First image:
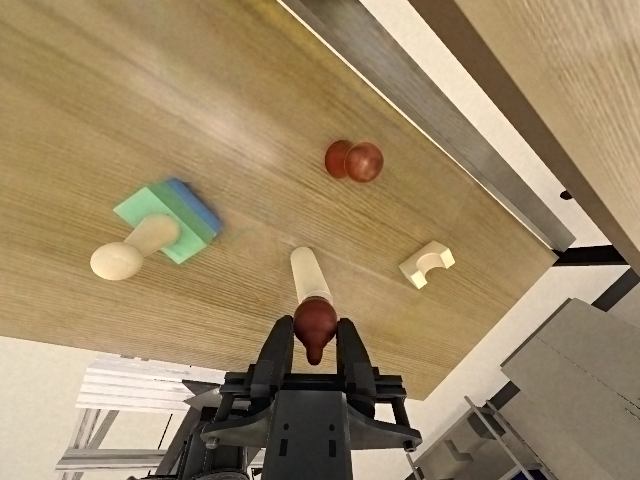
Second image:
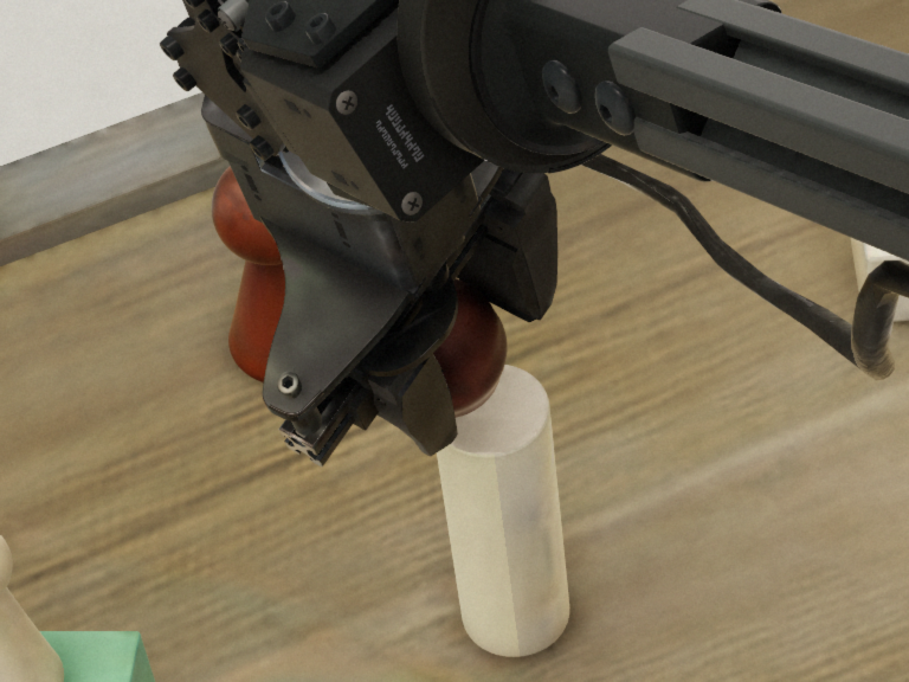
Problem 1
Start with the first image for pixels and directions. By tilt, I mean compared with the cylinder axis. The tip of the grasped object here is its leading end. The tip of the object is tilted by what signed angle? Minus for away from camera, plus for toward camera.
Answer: -3°

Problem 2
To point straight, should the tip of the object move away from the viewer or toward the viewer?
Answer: toward

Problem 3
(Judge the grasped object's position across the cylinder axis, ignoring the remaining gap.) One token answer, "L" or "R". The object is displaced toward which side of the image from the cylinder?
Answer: L

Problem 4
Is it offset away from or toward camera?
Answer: Toward

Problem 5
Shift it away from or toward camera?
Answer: Away

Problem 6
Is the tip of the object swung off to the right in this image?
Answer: Yes.

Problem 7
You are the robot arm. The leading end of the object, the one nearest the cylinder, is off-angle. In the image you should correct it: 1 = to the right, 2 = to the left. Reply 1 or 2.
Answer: 2

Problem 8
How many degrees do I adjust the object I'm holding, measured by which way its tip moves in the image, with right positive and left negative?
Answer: -12°
